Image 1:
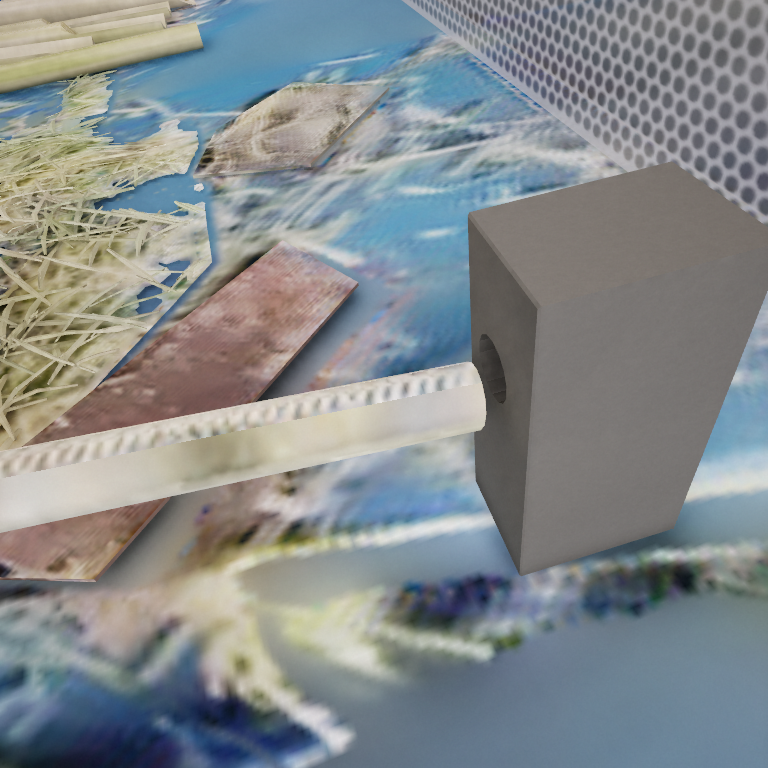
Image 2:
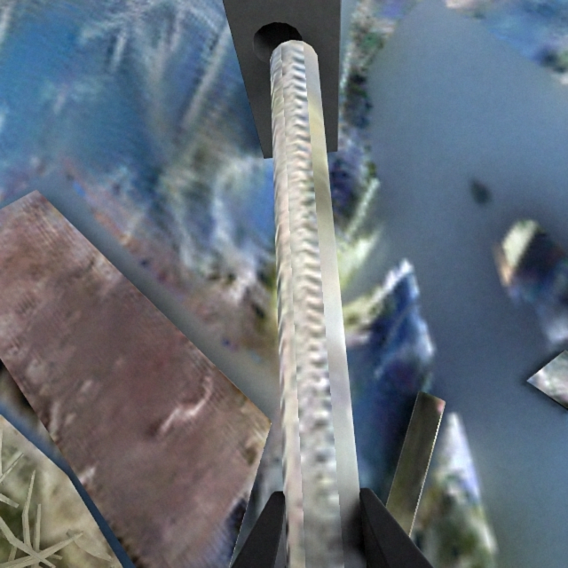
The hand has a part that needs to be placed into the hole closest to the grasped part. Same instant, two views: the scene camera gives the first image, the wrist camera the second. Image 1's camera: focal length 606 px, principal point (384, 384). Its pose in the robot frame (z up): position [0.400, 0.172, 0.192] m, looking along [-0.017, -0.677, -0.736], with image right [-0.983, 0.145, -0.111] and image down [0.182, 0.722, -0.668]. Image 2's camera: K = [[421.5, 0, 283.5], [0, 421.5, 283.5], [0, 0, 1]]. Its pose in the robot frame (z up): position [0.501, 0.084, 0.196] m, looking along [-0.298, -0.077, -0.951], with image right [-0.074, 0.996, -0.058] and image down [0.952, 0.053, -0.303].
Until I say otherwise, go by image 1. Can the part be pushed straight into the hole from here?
No. Tilt the part's back end 4 deg toward the bottom of the picture and 5 deg away from the viewer, pivoting on its leading end. Shift the part 5.5 mm toward the top of the picture and 2.5 mm away from the viewer. Then guide it straight in.
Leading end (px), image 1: (474, 395)
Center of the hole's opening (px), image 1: (492, 368)
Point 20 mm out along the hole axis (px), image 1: (420, 388)
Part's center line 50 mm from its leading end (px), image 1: (283, 433)
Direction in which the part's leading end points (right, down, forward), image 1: [0.97, -0.19, 0.18]
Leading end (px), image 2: (293, 62)
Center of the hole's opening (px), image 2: (277, 44)
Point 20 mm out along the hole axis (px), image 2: (279, 87)
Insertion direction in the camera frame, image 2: [-0.04, -0.95, 0.31]
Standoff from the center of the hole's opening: 7.2 mm
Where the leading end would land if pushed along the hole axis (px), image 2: (293, 47)
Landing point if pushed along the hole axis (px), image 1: (500, 388)
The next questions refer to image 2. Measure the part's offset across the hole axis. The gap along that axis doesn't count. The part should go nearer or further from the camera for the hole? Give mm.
Nearer, 1.6 mm.
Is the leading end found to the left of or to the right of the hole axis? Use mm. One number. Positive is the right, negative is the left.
5.8
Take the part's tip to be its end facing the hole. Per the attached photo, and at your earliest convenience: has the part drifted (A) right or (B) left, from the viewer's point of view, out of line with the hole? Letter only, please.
A
